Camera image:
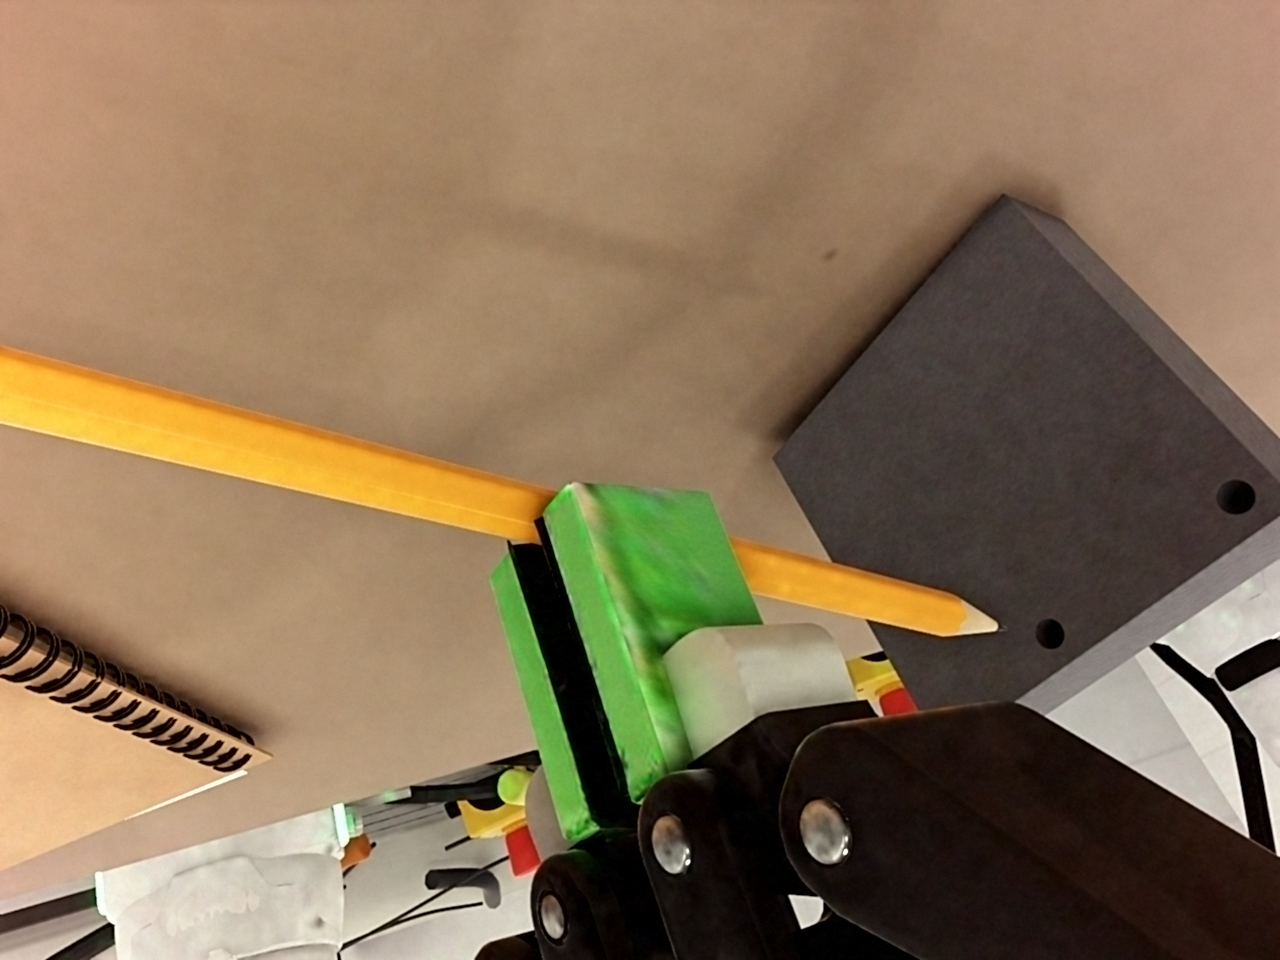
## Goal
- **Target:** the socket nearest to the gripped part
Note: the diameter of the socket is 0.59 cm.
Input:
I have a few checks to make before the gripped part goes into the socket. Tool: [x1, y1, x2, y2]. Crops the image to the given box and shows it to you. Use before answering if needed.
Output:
[880, 430, 1200, 750]
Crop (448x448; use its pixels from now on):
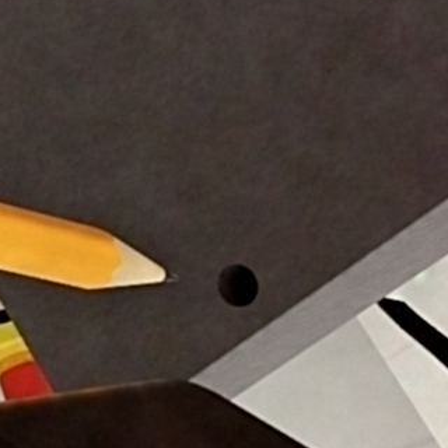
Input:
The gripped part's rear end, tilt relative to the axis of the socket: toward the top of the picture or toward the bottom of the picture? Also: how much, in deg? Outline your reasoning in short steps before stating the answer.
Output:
Leading end at [179, 279]
30 mm back along its center line: [13, 239]
If it were straight, that would be at [33, 287]
The difference has a component of 50.6 px toward the top of the picture
At about 8.78 px/mm, that's 50.6 / 8.78 = 5.8 mm
Its rear end leans asin(5.8 / 30) = 11° that way, so its leading end points toward the bottom of the picture
Final answer: up, 11°
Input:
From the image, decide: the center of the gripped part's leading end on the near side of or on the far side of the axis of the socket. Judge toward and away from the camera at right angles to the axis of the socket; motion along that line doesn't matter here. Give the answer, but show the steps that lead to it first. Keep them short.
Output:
Leading end at [179, 279], socket at [237, 285]
Gap along the axis ≈ 21.1 mm
Pushed straight in, it lands at [264, 274]
Its miss has a component of 27.9 px to the near side
Scale that way ≈ 6.87 px/mm
Offset = 27.9 / 6.87 = 4.1 mm
Final answer: near side
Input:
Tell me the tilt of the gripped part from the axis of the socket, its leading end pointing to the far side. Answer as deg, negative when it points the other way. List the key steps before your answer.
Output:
Leading end at [179, 279]
30 mm back along its center line: [13, 239]
If it were straight, that would be at [33, 287]
The difference has a component of 18.5 px to the far side
At about 7.11 px/mm, that's 18.5 / 7.11 = 2.6 mm
Its rear end leans asin(2.6 / 30) = 5° that way, so its leading end points to the near side
Final answer: -5
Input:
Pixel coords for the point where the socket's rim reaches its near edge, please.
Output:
[257, 284]
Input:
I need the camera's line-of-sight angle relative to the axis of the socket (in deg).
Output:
29°
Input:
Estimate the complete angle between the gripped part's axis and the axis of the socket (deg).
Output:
12°
